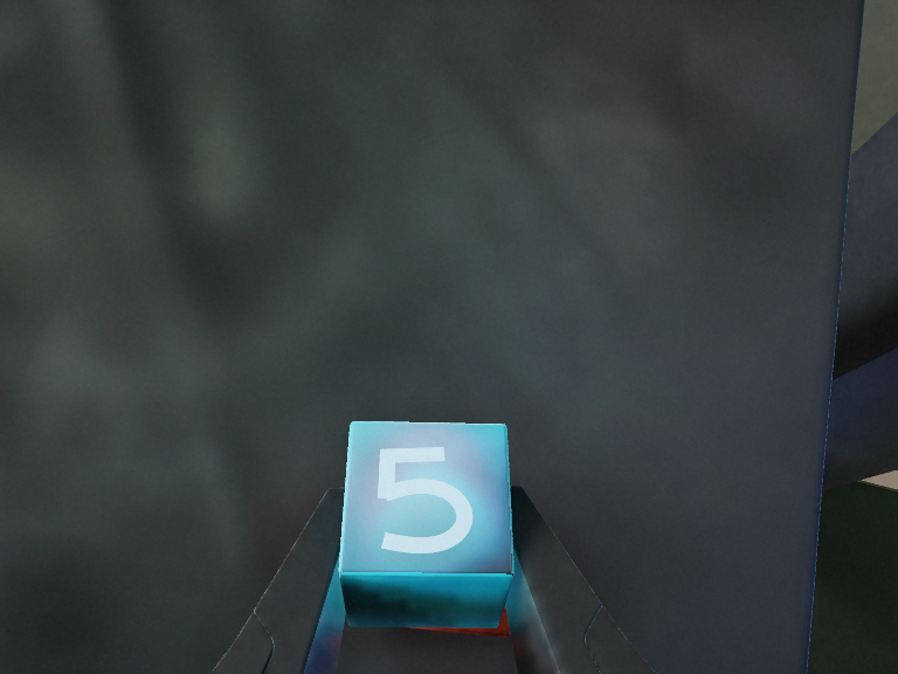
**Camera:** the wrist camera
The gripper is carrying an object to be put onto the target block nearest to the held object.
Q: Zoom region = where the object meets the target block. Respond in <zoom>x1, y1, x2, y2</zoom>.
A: <zoom>270, 350, 590, 670</zoom>
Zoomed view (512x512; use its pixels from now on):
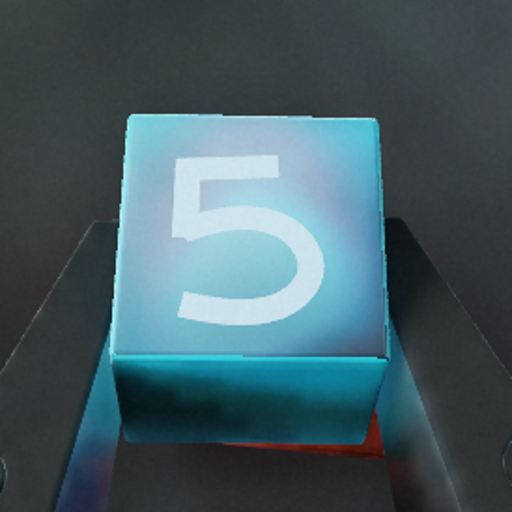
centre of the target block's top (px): (288, 334)
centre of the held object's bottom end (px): (246, 328)
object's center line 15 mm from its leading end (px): (249, 282)
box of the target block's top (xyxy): [164, 212, 404, 462]
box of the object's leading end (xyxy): [123, 221, 365, 446]
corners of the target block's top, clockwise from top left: (191, 212), (404, 236), (389, 462), (164, 439)
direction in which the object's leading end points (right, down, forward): [-0.05, 0.59, 0.81]

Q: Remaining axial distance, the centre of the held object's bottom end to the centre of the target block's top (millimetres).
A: Can't tell exactly from nearly end-on: roughly 4 to 24 mm. A side view would settle it.
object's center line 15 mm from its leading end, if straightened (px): (255, 320)
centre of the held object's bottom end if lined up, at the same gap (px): (294, 330)
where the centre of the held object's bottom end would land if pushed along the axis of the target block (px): (242, 333)

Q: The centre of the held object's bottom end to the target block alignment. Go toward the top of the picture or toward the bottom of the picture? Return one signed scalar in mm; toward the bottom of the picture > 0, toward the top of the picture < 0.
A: 0.2

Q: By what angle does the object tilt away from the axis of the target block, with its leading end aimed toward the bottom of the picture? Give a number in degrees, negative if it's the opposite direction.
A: 17.3

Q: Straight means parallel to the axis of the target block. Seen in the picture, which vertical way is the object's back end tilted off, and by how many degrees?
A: Up, 17.3°

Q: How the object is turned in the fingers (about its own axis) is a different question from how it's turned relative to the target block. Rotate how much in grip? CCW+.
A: +1.7°

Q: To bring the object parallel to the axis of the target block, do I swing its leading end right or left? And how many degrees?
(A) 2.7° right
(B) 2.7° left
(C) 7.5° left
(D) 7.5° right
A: B

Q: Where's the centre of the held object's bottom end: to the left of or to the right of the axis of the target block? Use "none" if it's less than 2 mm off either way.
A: left

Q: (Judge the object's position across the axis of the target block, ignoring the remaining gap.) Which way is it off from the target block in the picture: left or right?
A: Left
